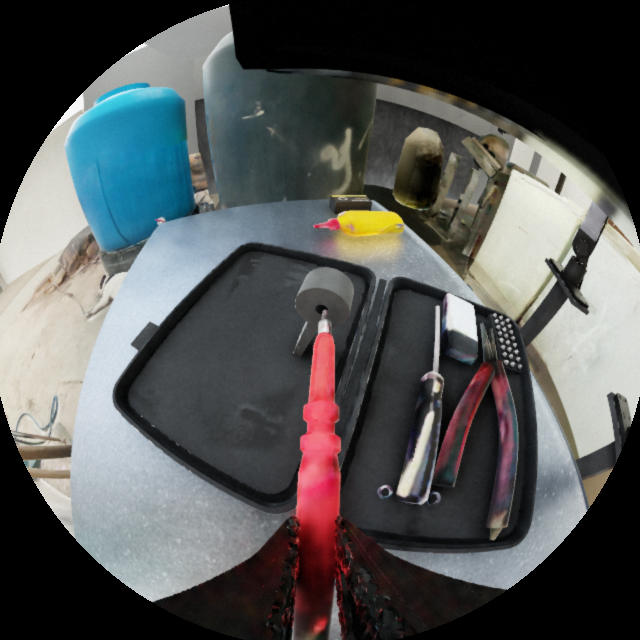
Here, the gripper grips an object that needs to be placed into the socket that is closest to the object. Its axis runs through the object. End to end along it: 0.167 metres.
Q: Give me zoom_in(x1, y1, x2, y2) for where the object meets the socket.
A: zoom_in(260, 290, 360, 390)
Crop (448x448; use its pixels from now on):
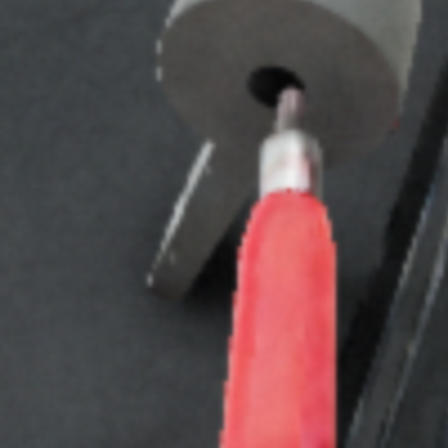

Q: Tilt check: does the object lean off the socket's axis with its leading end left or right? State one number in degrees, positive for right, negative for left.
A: -11

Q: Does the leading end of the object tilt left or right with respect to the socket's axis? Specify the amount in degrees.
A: left, 11°
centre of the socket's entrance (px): x=276, y=88

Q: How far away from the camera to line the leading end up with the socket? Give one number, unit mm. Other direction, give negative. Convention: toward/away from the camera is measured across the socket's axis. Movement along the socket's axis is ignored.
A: 3.3

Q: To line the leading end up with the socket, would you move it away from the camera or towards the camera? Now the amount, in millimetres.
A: away, 3.3 mm
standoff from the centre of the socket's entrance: 3.5 mm

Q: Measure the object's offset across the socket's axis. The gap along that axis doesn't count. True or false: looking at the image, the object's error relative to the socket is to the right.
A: True

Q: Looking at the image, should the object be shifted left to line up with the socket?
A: Yes
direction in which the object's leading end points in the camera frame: [0.04, -0.75, 0.66]
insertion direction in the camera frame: [0.23, -0.72, 0.65]
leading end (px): x=292, y=96
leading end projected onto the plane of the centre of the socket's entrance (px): x=299, y=76
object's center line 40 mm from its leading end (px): x=283, y=392
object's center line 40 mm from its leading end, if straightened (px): x=204, y=380
